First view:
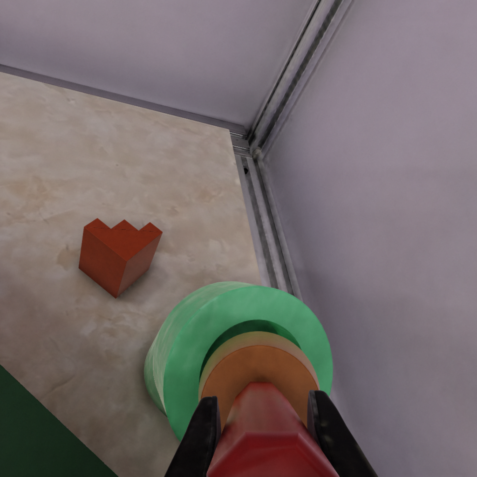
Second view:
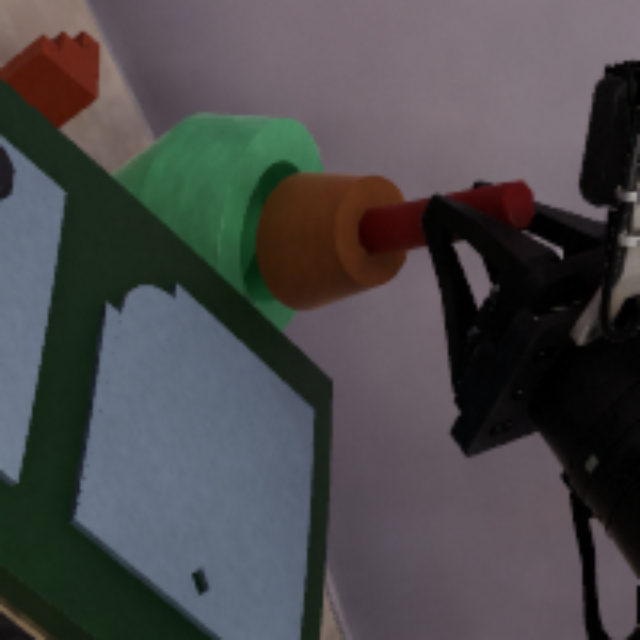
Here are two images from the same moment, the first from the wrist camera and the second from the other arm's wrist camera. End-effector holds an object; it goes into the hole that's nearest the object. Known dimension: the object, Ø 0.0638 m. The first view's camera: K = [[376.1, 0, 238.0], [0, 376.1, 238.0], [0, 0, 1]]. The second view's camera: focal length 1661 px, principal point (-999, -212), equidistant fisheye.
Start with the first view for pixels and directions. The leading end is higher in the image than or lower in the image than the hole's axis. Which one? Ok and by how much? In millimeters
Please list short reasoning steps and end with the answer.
Leading end at (258, 393), hole at (255, 377)
Gap along the axis ≈ 22.6 mm
Pushed straight in, it lands at (244, 380)
Its miss has a component of 1.8 px down in the image
Scale that way ≈ 1.74 px/mm
Offset = 1.8 / 1.74 = 1.0 mm
Final answer: Lower, 1.0 mm
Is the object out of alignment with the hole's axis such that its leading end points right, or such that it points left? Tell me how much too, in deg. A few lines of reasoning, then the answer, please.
Leading end at (258, 393)
50 mm back along its center line: (260, 408)
If it were straight, that would be at (306, 436)
The difference has a component of 40.8 px left
At about 2.3 px/mm, that's 40.8 / 2.3 = 17.7 mm
Its rear end leans asin(17.7 / 50) = 21° that way, so its leading end points right
Final answer: Right, 21 deg
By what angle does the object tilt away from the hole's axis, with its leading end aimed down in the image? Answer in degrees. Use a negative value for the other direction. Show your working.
Leading end at (258, 393)
50 mm back along its center line: (260, 408)
If it were straight, that would be at (306, 436)
The difference has a component of 30.0 px up in the image
At about 2.57 px/mm, that's 30.0 / 2.57 = 11.7 mm
Its rear end leans asin(11.7 / 50) = 14° that way, so its leading end points down in the image
Final answer: 14
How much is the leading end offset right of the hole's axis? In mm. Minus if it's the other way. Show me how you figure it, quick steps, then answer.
Leading end at (258, 393), hole at (255, 377)
Gap along the axis ≈ 22.6 mm
Pushed straight in, it lands at (244, 380)
Its miss has a component of 11.0 px left
Scale that way ≈ 1.61 px/mm
Offset = 11.0 / 1.61 = 6.8 mm
Final answer: -6.8
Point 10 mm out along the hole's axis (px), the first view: (261, 382)
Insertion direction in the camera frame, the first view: [-0.33, 0.05, 0.94]
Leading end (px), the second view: (306, 241)
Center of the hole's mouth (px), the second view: (275, 232)
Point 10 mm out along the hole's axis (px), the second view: (292, 234)
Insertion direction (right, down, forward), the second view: [-0.27, 0.09, 0.96]
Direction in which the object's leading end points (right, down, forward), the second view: [0.10, 0.31, 0.94]
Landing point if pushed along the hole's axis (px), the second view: (268, 236)
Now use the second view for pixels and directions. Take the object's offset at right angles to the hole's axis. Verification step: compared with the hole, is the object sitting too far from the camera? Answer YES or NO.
NO
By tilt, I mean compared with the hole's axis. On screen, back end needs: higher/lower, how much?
Lower, 9°
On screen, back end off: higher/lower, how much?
Higher, 9°
